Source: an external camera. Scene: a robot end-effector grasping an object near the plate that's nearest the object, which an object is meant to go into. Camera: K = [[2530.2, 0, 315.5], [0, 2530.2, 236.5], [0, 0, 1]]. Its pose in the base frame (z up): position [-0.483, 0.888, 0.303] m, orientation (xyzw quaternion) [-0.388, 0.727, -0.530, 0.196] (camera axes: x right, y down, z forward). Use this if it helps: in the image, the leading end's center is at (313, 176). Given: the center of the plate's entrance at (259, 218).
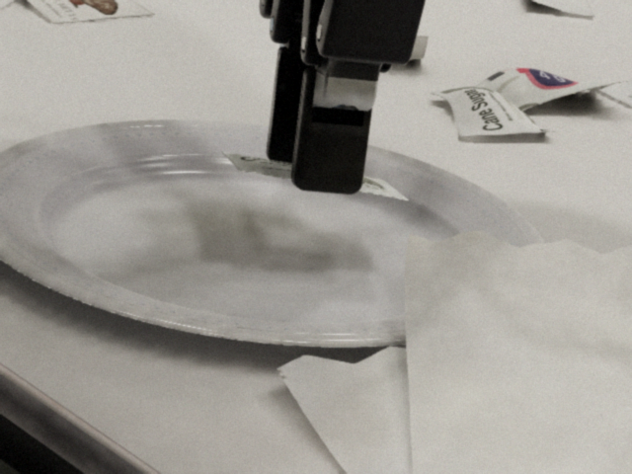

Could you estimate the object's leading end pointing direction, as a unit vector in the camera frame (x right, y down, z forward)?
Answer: [-0.21, 0.97, 0.15]
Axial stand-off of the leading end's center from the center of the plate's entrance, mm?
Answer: 19 mm
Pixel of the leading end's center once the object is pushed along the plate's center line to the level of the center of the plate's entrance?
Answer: (305, 231)
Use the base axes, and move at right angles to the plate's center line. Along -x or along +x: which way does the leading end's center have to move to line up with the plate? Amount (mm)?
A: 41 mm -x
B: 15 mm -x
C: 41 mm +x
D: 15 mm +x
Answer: D
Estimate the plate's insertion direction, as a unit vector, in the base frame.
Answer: [0.00, 0.00, -1.00]
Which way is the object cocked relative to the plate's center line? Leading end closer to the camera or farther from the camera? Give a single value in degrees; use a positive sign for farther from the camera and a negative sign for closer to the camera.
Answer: -12
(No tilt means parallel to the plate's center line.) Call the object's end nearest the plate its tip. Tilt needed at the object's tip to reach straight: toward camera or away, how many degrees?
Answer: Away, 12°
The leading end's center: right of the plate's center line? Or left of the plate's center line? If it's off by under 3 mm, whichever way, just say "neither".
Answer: right
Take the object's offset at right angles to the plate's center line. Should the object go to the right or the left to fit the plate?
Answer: It should go to the left.
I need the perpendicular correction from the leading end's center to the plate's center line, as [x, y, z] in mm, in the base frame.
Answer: [14.6, 7.6, 0.0]
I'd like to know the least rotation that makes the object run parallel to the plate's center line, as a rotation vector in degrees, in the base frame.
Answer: [-11, -6, 0]
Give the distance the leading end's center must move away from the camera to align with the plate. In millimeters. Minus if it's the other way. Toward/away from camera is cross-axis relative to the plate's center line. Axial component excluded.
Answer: +6
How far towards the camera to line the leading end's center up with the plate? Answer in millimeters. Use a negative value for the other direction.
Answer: -6
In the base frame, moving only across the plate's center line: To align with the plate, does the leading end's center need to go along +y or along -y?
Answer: +y
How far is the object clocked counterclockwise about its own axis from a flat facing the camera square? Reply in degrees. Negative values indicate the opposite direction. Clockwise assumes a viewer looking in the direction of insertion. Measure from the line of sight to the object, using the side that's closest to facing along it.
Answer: +14
